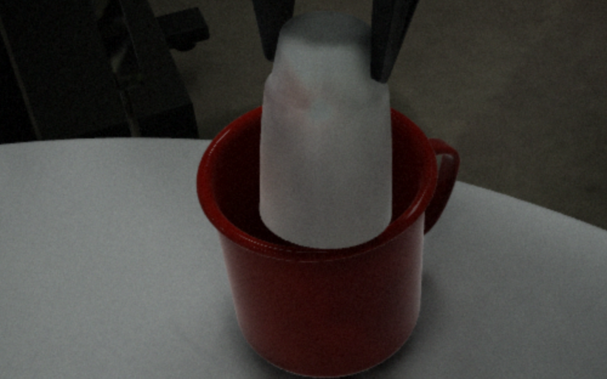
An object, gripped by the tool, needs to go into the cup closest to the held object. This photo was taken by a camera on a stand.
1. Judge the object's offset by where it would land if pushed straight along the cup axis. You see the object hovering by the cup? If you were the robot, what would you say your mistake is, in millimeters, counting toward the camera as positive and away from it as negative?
+37.9 mm
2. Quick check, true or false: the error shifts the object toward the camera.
True
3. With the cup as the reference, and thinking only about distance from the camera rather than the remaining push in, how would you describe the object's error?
Closer to the camera than the target
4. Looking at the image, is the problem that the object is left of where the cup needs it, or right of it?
It's right of it.
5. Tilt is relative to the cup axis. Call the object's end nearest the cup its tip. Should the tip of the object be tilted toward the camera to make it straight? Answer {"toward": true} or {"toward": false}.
{"toward": false}
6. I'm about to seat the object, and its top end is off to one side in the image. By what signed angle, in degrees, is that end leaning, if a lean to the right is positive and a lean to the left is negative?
6°
